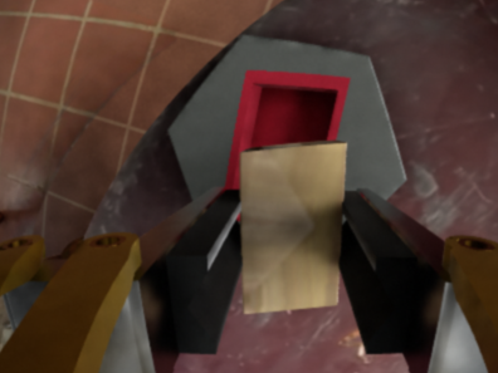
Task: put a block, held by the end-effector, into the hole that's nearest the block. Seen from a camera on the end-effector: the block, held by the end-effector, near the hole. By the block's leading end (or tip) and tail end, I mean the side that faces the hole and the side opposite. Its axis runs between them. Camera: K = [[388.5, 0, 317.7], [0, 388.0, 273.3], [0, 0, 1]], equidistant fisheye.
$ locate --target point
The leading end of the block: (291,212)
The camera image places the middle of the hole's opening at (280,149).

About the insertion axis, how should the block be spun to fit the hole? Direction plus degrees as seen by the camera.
CW 10°

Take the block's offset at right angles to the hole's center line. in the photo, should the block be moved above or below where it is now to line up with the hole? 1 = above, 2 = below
1

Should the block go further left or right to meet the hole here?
left

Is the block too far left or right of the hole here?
right

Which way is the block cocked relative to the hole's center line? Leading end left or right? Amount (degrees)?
10 degrees left
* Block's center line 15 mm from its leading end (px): (291,222)
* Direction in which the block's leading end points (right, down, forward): [-0.07, -0.36, 0.93]
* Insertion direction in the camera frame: [0.11, -0.36, 0.93]

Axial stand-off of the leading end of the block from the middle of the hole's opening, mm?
Can't tell exactly when looking along the axis: about 23 to 41 mm. A side view would help.
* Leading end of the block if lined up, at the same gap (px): (265,154)
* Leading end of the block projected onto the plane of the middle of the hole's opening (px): (301,199)
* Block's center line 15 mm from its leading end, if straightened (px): (282,222)
